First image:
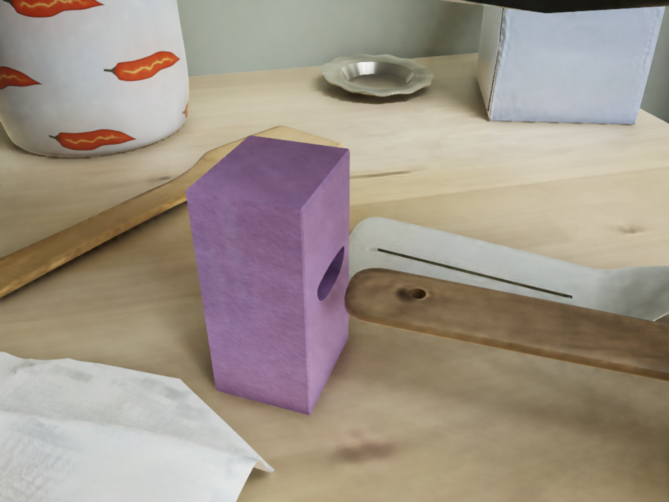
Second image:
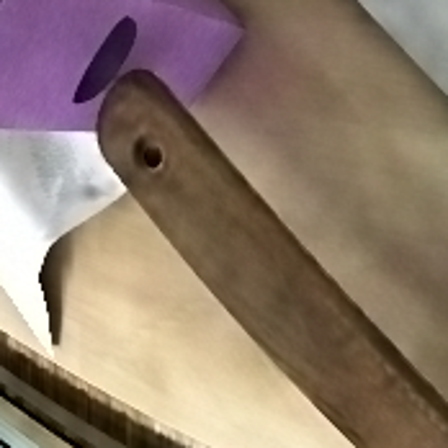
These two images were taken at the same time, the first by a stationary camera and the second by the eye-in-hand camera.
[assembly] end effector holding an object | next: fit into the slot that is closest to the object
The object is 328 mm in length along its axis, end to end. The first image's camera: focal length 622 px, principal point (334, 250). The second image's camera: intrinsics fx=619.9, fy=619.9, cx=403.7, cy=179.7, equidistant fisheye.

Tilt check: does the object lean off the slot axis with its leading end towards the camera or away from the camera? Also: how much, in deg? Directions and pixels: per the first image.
1° towards
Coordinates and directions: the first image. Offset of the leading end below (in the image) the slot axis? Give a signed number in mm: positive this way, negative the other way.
4.5
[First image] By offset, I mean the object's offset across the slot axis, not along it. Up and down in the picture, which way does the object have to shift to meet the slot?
Up
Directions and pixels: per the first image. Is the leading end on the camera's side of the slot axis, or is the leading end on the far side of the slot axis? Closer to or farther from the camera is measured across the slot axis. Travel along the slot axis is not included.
camera's side
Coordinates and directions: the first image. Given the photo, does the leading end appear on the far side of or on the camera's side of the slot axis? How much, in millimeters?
2.6 mm to the camera's side
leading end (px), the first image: (349, 292)
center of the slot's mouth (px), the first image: (331, 275)
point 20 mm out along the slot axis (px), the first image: (384, 286)
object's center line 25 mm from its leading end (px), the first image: (418, 305)
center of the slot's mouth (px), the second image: (107, 62)
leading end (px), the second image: (118, 95)
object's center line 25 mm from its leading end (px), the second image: (167, 158)
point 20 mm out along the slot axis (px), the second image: (143, 109)
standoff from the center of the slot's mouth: 8.3 mm
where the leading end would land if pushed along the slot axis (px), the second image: (104, 76)
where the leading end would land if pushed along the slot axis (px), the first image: (327, 287)
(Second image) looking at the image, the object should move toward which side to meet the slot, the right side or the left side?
the right side
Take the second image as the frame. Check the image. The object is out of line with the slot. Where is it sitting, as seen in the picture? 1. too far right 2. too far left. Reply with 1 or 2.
2
